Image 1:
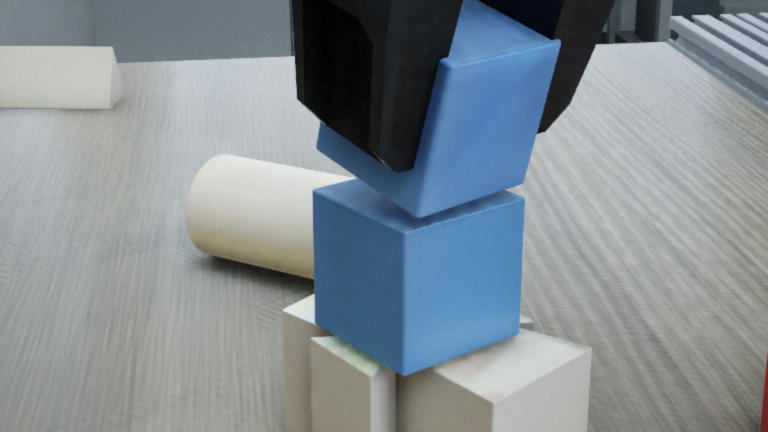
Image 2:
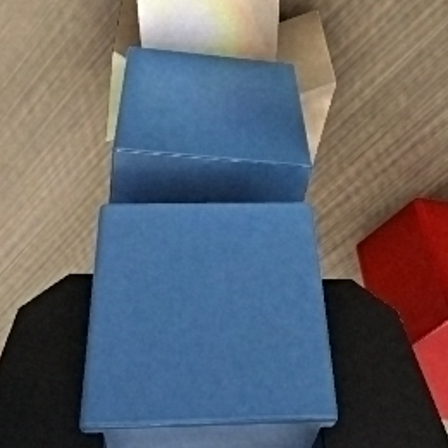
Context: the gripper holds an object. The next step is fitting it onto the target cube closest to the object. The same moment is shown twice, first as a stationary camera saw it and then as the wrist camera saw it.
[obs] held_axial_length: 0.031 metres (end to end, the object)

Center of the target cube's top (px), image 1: [417, 192]
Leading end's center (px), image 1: [420, 166]
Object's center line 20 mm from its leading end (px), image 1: [440, 74]
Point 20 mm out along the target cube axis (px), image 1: [417, 93]
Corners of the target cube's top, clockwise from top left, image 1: [309, 189], [428, 158], [527, 195], [404, 231]
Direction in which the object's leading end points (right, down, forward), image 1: [-0.18, 0.85, 0.50]
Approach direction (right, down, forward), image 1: [0.01, 0.94, 0.35]
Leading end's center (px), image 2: [205, 253]
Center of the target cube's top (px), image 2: [203, 229]
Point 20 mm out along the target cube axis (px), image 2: [202, 329]
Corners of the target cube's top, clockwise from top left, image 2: [111, 147], [314, 166], [280, 298], [102, 286]
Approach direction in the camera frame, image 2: [-0.05, -0.59, 0.81]
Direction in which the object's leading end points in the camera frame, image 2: [-0.05, -0.77, 0.64]
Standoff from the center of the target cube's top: 5.1 mm
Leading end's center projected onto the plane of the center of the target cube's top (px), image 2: [205, 230]
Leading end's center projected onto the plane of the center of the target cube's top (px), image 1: [420, 191]
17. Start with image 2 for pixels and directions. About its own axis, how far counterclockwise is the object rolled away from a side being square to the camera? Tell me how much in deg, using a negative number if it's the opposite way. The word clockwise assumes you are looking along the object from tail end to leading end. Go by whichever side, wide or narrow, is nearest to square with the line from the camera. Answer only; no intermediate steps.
-1
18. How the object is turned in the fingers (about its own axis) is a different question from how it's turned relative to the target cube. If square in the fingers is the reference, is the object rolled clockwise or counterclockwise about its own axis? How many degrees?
Counterclockwise, 1°
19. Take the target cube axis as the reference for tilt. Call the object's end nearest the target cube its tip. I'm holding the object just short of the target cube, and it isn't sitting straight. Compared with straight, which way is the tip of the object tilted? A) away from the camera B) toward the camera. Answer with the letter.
B
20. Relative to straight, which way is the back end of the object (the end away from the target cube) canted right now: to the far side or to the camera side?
Far side
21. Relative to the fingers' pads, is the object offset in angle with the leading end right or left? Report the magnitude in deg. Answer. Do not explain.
0°
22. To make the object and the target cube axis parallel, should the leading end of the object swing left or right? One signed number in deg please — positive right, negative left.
1
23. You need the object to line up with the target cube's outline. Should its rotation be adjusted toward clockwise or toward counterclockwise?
It should be adjusted toward clockwise.
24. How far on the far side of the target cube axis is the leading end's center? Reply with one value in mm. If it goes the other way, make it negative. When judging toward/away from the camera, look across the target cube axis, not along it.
0.2
